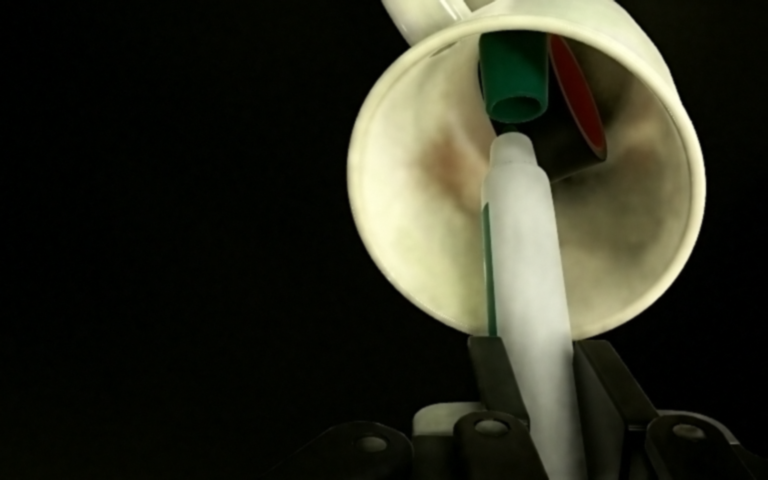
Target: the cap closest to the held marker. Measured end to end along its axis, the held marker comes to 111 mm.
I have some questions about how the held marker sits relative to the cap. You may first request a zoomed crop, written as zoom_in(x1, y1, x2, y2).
zoom_in(410, 60, 620, 270)
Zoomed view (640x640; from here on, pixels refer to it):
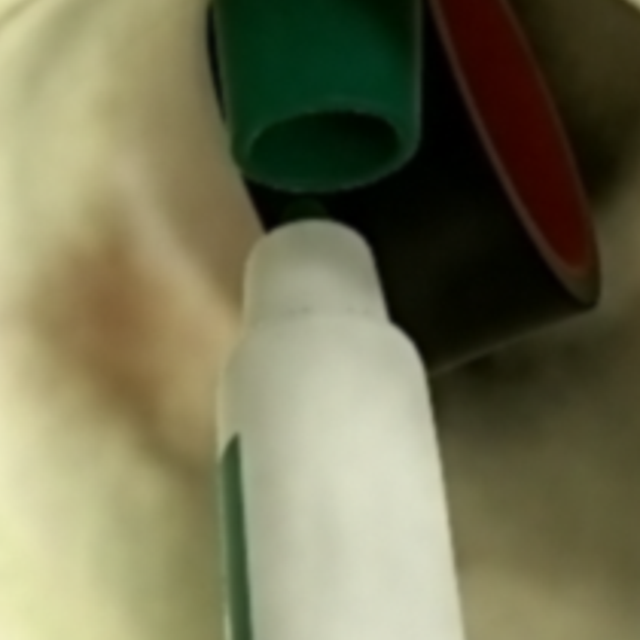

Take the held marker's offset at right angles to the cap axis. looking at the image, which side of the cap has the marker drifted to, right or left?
left

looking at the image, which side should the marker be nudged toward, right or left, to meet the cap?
right

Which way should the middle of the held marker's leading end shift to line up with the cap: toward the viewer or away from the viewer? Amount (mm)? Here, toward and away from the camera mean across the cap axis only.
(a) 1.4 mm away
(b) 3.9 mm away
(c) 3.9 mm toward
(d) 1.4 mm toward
c

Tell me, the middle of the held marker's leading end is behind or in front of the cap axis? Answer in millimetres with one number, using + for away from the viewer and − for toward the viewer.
3.9

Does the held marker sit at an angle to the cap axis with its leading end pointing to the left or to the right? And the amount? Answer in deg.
left, 3.0°

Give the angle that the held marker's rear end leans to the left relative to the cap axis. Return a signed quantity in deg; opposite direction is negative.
-3.0

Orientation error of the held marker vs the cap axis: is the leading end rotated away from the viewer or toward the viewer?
away

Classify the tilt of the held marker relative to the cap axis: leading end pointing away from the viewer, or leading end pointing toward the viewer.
away
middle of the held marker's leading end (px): (303, 209)
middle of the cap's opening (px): (324, 149)
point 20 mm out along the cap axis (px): (329, 354)
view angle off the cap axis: 60.5°
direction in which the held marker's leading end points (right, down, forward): [0.04, -0.76, 0.64]
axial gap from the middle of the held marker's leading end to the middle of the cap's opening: 3.8 mm
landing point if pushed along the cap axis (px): (302, 171)
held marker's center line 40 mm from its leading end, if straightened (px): (311, 632)
